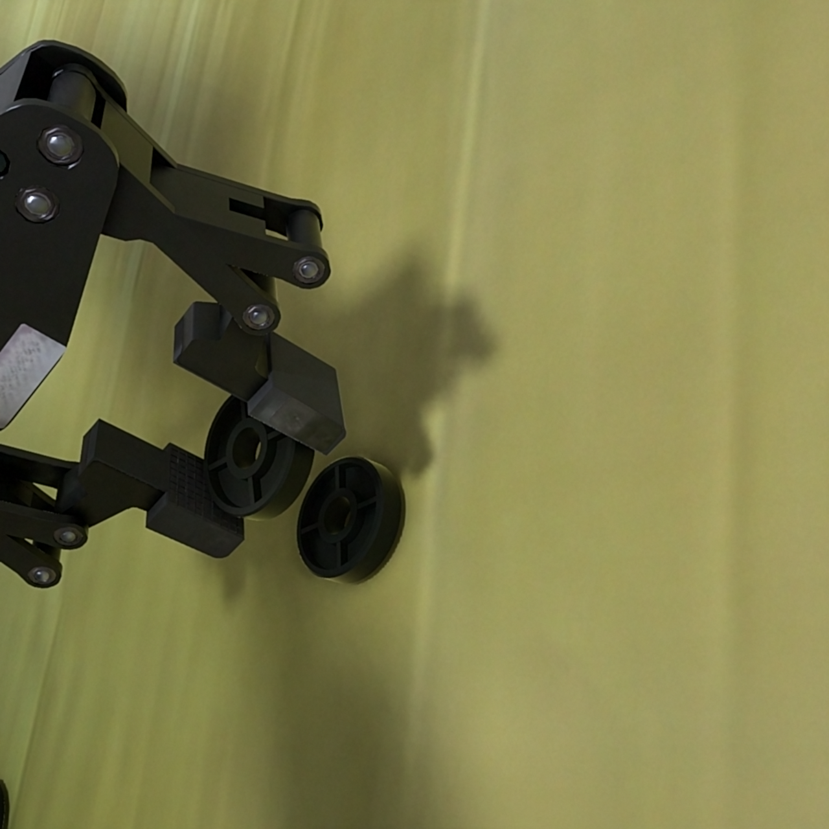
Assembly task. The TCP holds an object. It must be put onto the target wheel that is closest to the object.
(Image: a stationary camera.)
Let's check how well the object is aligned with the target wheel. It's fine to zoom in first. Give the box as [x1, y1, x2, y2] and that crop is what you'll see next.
[110, 320, 470, 680]
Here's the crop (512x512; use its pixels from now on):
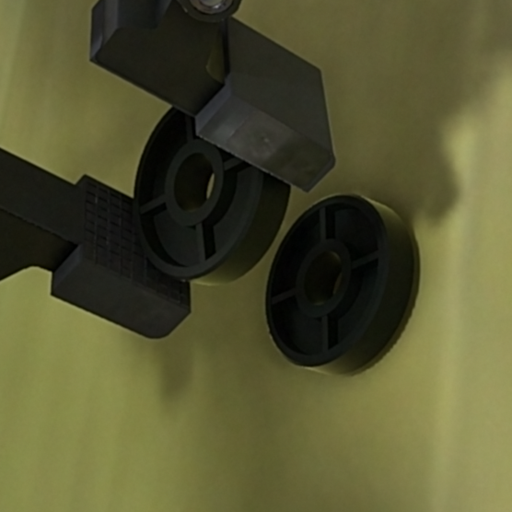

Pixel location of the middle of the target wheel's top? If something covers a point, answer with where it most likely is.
[322, 277]

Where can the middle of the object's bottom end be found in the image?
[227, 189]

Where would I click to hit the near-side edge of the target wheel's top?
[379, 299]

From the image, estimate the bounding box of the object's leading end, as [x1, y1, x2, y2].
[164, 96, 294, 285]

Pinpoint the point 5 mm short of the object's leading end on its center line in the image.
[199, 183]

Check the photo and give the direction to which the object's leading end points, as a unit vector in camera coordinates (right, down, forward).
[0.65, 0.20, 0.73]

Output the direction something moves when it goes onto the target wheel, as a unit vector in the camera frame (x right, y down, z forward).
[0.68, 0.32, 0.66]

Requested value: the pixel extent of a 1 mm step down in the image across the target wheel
6.7

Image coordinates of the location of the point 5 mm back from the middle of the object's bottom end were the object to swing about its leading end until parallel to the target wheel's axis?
[199, 179]

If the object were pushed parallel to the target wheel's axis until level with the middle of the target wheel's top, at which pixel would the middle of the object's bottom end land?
[341, 233]

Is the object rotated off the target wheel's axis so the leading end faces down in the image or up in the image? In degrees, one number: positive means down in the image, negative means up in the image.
-6

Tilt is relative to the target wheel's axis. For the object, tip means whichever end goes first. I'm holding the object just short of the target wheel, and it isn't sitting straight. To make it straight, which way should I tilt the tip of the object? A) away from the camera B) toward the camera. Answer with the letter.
B

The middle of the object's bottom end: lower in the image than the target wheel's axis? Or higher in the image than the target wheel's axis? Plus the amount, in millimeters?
7.1 mm higher

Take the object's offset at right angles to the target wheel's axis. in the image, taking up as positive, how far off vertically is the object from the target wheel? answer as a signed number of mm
+7.1 mm
